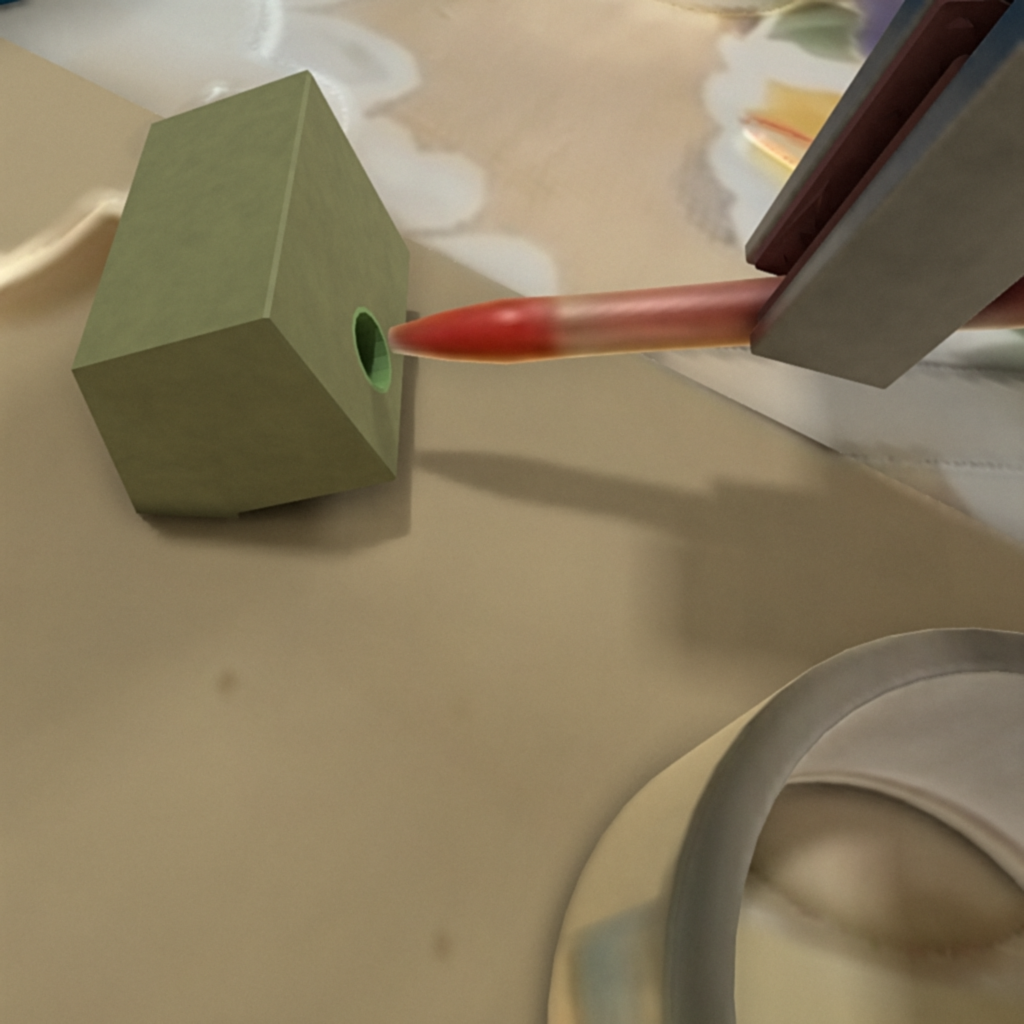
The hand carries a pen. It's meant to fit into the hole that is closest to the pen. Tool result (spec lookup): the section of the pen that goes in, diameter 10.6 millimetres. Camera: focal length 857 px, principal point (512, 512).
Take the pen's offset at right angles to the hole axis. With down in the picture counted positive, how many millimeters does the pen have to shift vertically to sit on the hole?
0.8 mm

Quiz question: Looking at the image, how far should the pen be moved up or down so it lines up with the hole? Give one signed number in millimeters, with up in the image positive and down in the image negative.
-0.8 mm

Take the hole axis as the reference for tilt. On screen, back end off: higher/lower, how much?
Lower, 9°

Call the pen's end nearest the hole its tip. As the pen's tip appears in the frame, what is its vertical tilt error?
Tip tilted up

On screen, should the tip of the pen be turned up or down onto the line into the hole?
down
